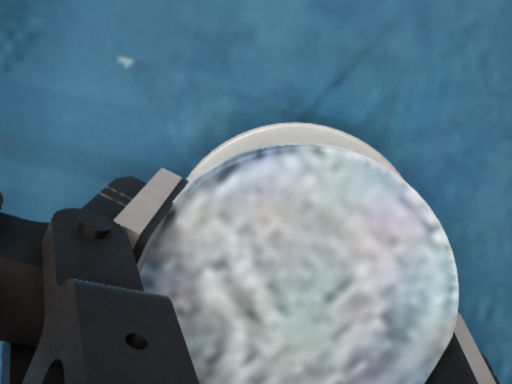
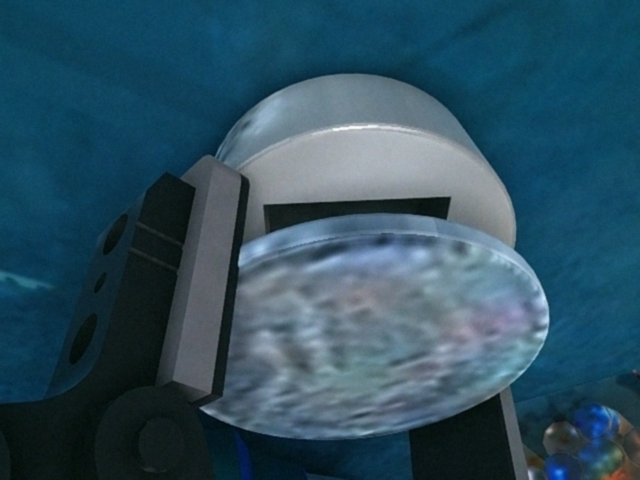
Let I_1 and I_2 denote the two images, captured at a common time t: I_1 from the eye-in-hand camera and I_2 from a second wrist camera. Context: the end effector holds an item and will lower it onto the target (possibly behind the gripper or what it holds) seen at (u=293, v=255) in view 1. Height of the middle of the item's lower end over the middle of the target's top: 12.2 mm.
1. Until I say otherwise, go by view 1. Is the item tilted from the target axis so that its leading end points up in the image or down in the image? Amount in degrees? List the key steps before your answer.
Leading end at [296, 295]
10 mm back along its center line: [298, 315]
If it were straight, that would be at [297, 310]
The difference has a component of 4.8 px down in the image
At about 5.06 px/mm, that's 4.8 / 5.06 = 0.9 mm
Its tail end leans asin(0.9 / 10) = 5° that way, so its leading end points up in the image
Final answer: Up, 5°

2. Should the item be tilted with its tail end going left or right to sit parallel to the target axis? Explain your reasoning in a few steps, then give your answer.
Leading end at [296, 295]
10 mm back along its center line: [298, 315]
If it were straight, that would be at [297, 310]
The difference has a component of 1.7 px right
At about 5.23 px/mm, that's 1.7 / 5.23 = 0.3 mm
Its tail end leans asin(0.3 / 10) = 2° that way, so its leading end points left
Final answer: Left

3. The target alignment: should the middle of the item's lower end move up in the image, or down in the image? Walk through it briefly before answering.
Leading end at [296, 295], target at [293, 255]
Gap along the axis ≈ 12.2 mm
Pushed straight on, it lands at [295, 280]
Its miss has a component of 24.8 px down in the image
Scale that way ≈ 4.26 px/mm
Offset = 24.8 / 4.26 = 5.8 mm
Final answer: Up

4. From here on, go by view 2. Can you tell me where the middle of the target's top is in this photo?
[354, 267]

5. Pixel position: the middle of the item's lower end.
[354, 339]

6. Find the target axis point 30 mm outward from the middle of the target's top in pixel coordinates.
[377, 411]

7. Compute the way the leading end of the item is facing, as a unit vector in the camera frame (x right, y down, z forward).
[-0.07, -0.74, 0.67]

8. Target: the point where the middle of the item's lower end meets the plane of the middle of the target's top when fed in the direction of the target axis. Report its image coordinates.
[347, 289]

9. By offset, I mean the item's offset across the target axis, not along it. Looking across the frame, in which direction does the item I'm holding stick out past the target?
To the left.

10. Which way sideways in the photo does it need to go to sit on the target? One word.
right
